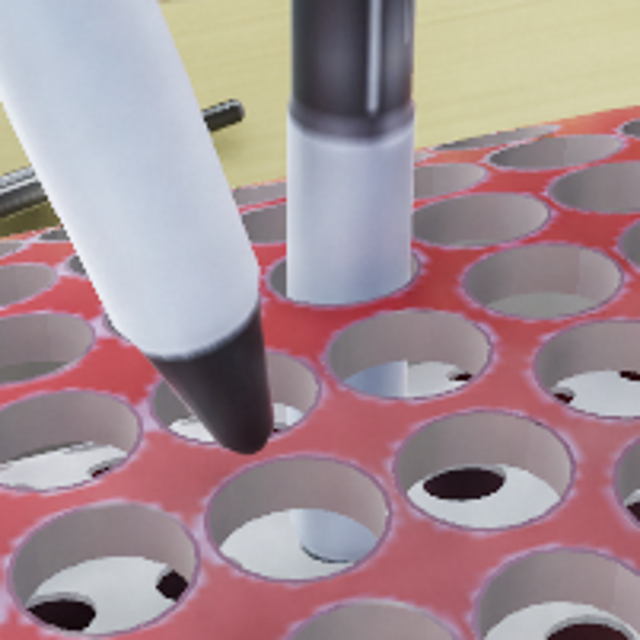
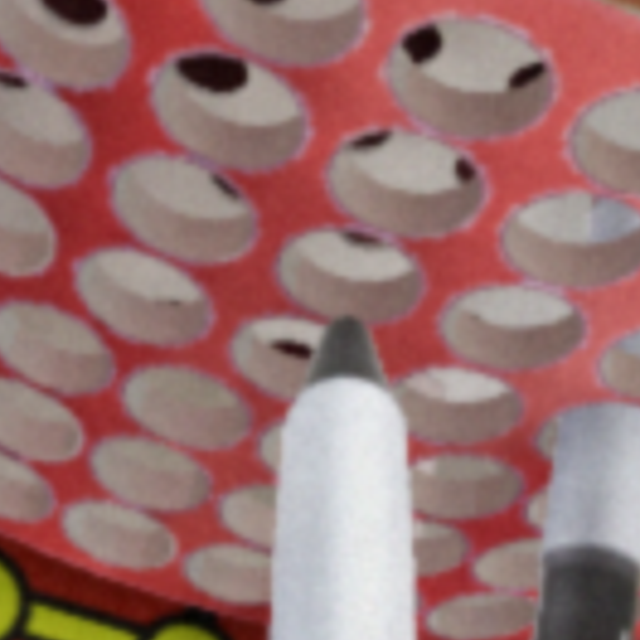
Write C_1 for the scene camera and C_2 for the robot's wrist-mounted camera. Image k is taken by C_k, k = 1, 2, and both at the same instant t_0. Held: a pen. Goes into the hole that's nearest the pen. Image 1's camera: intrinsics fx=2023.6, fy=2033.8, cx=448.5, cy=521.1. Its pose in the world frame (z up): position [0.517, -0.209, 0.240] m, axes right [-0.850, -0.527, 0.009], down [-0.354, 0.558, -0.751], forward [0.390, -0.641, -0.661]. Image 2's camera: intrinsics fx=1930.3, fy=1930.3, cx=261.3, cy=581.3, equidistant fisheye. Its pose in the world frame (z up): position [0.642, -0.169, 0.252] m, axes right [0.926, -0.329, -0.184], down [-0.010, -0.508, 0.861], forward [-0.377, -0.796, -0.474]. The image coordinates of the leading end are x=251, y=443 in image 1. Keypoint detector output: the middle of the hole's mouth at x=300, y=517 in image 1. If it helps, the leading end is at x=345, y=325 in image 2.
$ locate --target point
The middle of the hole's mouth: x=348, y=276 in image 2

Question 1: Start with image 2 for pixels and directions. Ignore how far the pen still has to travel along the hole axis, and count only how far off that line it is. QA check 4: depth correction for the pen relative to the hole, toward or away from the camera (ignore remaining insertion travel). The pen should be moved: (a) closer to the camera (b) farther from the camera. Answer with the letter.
b
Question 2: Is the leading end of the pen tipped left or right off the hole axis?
left
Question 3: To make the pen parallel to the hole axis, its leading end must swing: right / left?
right
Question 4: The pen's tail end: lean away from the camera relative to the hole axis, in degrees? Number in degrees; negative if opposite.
-14
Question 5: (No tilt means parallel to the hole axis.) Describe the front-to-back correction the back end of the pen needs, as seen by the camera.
Leaning away from the camera
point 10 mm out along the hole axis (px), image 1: x=294, y=408
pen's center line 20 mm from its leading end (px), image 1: x=149, y=211
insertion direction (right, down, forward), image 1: [-0.01, 0.75, 0.66]
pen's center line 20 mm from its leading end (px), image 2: x=344, y=486
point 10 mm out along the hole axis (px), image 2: x=330, y=363
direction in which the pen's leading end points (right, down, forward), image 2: [0.04, -0.74, 0.67]
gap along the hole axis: 0.0079 m
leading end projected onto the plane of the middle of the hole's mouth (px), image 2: x=359, y=257
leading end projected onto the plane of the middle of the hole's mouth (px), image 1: x=257, y=528
